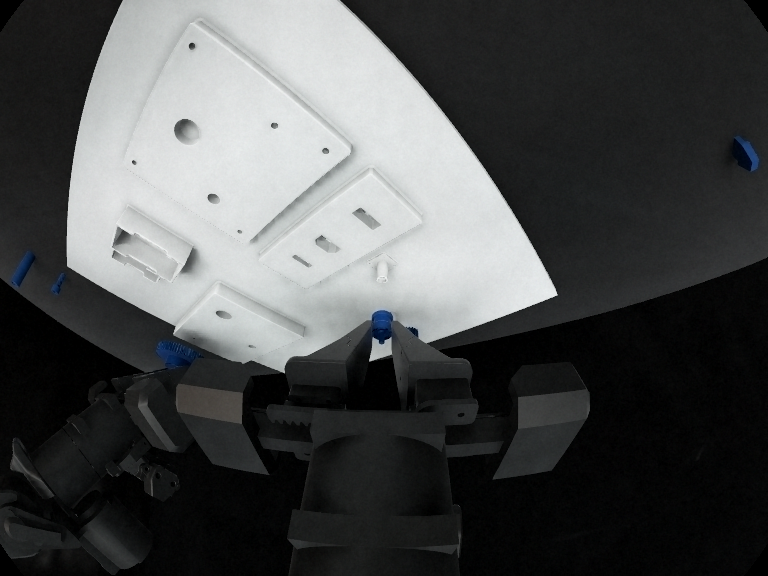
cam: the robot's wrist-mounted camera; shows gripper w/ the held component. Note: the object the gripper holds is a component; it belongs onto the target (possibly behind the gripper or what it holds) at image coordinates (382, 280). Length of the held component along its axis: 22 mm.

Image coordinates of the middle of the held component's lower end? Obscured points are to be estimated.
[382, 317]
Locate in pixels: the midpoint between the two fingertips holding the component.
[384, 325]
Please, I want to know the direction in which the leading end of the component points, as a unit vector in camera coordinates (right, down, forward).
[0.02, -0.67, 0.74]
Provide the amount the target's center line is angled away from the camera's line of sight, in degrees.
53
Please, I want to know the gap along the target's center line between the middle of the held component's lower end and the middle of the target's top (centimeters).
3.09
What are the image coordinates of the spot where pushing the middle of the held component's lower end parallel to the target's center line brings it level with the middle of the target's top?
[383, 280]
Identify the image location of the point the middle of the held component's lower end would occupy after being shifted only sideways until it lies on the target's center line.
[381, 317]
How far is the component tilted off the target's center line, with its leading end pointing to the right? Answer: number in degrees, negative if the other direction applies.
+1
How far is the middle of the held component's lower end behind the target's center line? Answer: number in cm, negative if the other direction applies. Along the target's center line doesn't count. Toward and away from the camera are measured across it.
+0.01
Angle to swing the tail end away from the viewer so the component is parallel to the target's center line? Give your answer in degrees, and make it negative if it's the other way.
+13
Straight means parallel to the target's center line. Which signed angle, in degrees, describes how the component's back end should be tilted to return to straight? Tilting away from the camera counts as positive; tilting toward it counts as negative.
+13°
